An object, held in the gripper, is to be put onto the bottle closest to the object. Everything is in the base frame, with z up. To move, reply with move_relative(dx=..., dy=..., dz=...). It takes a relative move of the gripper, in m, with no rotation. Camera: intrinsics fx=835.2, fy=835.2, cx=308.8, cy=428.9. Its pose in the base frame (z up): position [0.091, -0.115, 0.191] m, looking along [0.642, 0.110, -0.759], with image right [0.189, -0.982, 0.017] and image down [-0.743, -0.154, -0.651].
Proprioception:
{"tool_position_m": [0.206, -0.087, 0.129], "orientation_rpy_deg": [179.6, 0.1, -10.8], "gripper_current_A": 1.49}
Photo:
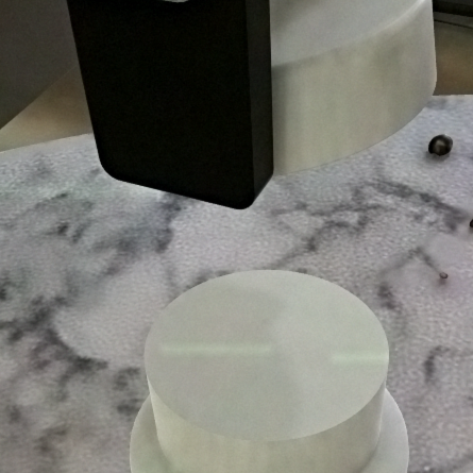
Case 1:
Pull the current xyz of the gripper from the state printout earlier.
[0.206, -0.087, 0.129]
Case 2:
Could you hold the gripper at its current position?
move_relative(dx=0.000, dy=0.000, dz=0.000)
